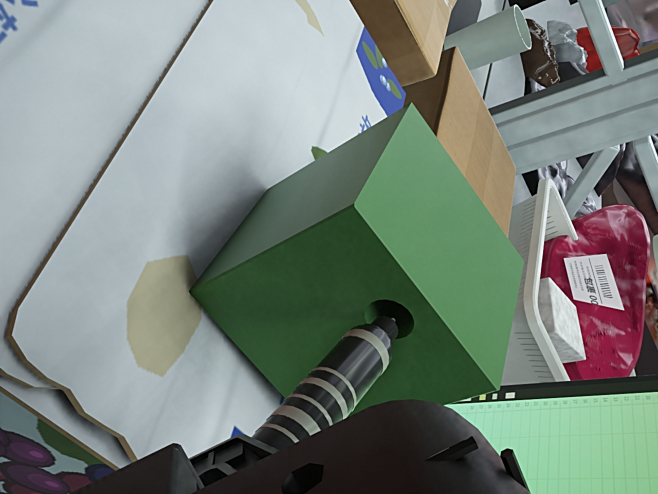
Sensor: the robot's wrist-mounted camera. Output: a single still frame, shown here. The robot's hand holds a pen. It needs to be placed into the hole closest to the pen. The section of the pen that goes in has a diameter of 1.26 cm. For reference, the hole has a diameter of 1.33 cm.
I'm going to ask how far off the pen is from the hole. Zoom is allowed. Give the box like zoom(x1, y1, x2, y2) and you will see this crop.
zoom(260, 230, 500, 470)
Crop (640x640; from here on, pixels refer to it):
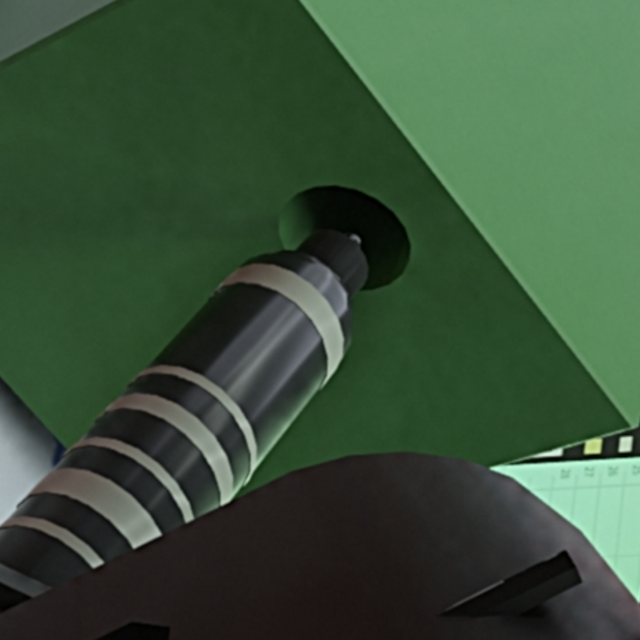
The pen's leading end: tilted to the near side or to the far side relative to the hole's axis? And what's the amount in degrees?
2° to the far side
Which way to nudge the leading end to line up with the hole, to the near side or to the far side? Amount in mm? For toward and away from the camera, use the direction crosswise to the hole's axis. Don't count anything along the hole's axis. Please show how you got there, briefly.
Leading end at [354, 237], hole at [344, 239]
Gap along the axis ≈ 1.9 mm
Pushed straight in, it lands at [359, 225]
Its miss has a component of 18.8 px to the near side
Scale that way ≈ 7.51 px/mm
Offset = 18.8 / 7.51 = 2.5 mm
Final answer: 2.5 mm to the far side
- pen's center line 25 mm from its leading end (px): [226, 387]
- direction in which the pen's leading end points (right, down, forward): [0.51, -0.44, 0.74]
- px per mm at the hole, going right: 10.3
